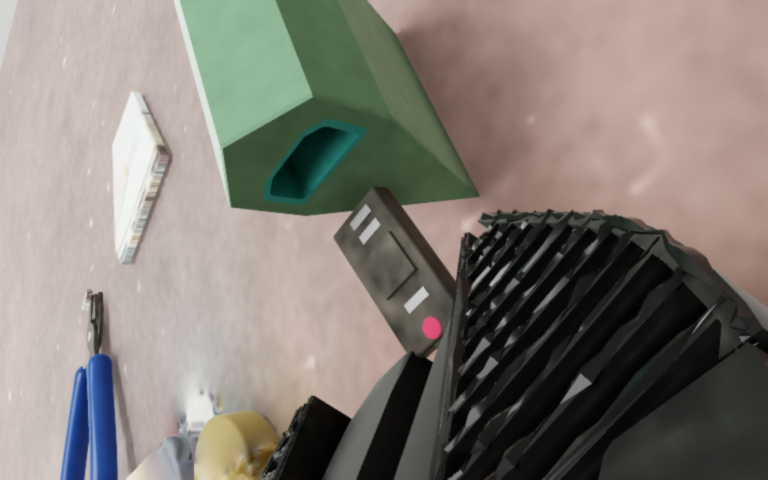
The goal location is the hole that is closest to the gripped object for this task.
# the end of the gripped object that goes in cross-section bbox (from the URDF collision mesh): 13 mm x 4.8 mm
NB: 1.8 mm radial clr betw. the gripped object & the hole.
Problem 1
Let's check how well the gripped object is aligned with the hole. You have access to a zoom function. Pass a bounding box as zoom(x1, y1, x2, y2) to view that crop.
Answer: zoom(140, 60, 510, 430)
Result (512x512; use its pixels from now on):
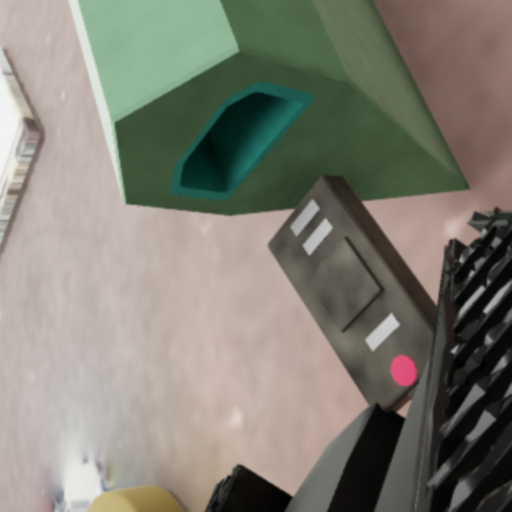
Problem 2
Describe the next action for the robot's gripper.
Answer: Swing the gripped object's tail end 11 degrees left, pivoting on its leading end. Shift the gripped object 5 mm left and 11 mm closer to the camera. Then push it straight in.
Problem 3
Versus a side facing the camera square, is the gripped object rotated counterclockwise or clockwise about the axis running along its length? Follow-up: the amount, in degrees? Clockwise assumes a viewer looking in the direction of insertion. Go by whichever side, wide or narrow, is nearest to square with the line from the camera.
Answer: counterclockwise, 34 degrees
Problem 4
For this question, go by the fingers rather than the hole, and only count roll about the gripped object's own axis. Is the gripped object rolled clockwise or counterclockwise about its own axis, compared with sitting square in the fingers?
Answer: clockwise
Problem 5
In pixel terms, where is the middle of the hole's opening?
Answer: [233, 145]
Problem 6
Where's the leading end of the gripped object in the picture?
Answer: [302, 209]
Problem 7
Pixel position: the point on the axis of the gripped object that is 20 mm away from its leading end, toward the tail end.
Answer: [391, 341]
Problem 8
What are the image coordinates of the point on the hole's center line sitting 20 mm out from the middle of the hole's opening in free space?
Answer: [289, 297]
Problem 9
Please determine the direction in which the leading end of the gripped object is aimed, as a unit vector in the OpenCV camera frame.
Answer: [-0.52, -0.76, 0.39]
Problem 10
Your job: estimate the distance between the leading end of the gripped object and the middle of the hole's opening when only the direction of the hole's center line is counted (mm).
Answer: 5 mm
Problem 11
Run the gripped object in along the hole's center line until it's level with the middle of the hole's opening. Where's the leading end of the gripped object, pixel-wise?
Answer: [290, 179]
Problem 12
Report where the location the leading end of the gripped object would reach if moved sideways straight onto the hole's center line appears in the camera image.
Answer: [245, 178]
